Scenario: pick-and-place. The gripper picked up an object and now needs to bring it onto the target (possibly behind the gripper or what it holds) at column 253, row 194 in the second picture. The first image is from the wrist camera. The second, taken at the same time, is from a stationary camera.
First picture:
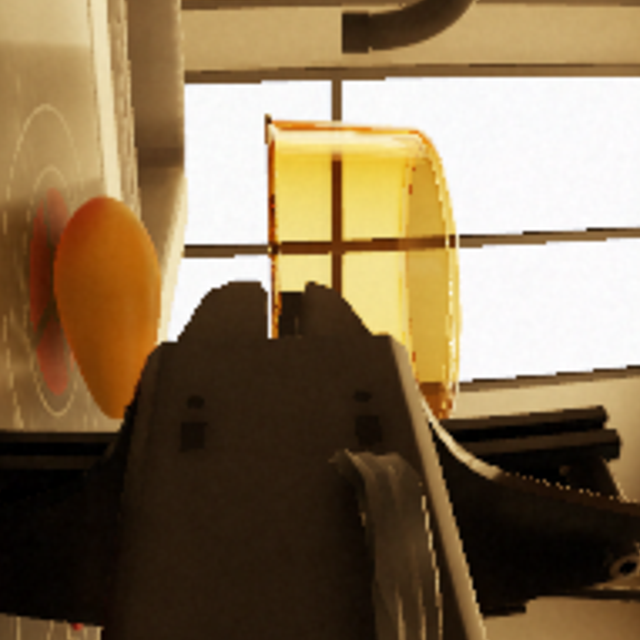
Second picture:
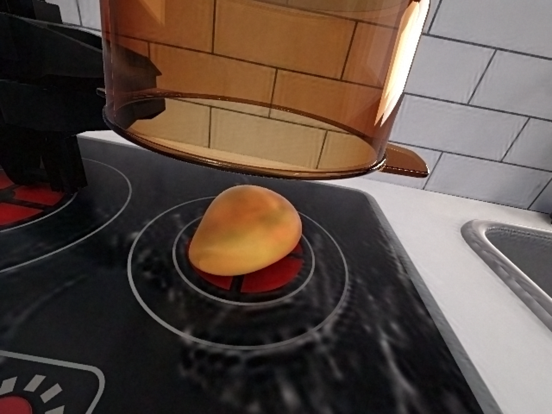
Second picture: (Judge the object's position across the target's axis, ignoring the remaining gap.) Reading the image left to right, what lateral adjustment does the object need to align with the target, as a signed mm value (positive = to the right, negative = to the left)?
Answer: +2.4 mm
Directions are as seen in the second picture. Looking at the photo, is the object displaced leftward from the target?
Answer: Yes
